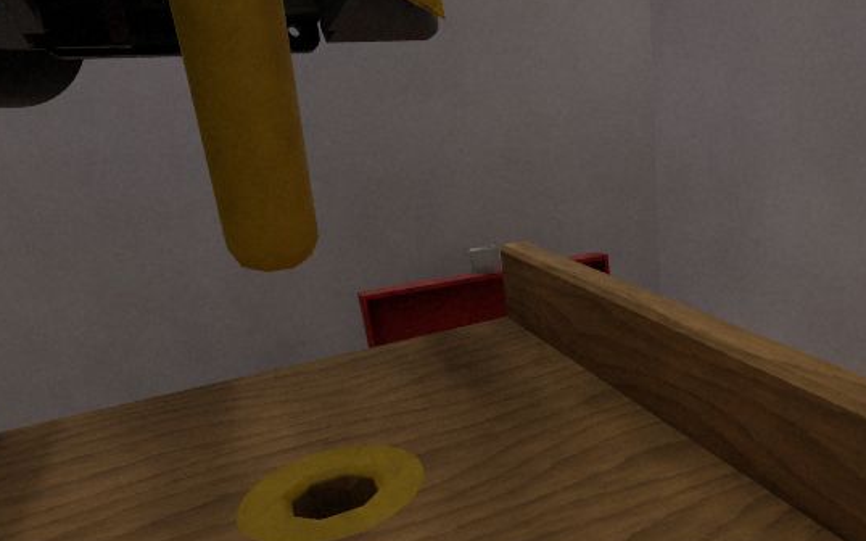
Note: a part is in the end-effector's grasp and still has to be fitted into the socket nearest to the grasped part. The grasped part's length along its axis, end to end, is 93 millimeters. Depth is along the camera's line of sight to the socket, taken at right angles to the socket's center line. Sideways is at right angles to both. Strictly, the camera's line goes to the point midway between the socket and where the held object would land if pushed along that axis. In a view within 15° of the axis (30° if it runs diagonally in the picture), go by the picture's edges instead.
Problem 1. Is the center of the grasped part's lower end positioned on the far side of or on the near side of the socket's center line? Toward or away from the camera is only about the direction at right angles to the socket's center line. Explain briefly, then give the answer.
Lower end at (275, 257), socket at (333, 489)
Gap along the axis ≈ 31.9 mm
Pushed straight in, it lands at (326, 482)
Its miss has a component of 9.3 px to the far side
Scale that way ≈ 3.53 px/mm
Offset = 9.3 / 3.53 = 2.6 mm
=> Far side
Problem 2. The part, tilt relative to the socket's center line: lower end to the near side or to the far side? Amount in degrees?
Far side, 15°
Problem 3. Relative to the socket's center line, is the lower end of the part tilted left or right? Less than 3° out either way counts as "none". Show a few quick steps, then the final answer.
Lower end at (275, 257)
20 mm back along its center line: (244, 91)
If it were straight, that would be at (236, 86)
The difference has a component of 6.2 px right
At about 10.0 px/mm, that's 6.2 / 10.0 = 0.6 mm
Its upper end leans asin(0.6 / 20) = 2° that way, so its lower end points left
=> none
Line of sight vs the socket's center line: 61°
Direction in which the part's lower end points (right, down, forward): [-0.08, 0.84, 0.53]
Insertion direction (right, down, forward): [0.06, 0.94, 0.33]
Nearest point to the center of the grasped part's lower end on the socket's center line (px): (282, 261)
